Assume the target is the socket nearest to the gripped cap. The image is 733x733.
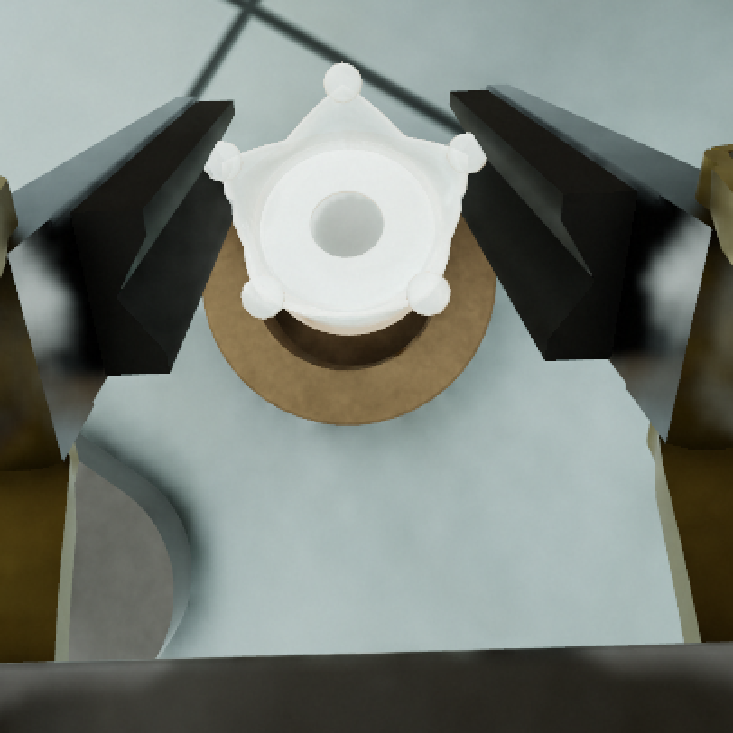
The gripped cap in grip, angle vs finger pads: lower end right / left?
Right
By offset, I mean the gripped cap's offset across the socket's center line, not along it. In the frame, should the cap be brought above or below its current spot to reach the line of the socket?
Below
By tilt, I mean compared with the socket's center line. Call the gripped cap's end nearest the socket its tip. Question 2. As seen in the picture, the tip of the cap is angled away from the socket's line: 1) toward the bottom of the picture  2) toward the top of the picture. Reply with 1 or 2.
1
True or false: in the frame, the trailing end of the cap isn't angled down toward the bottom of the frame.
True
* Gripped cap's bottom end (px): [349, 250]
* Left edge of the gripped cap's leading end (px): [263, 250]
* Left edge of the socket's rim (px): [251, 274]
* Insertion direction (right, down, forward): [0.10, 0.11, 0.99]
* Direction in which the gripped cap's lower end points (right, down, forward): [0.06, 0.35, 0.93]
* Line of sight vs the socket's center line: 7°
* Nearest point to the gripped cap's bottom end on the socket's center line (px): [342, 270]
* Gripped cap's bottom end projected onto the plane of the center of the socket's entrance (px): [351, 255]
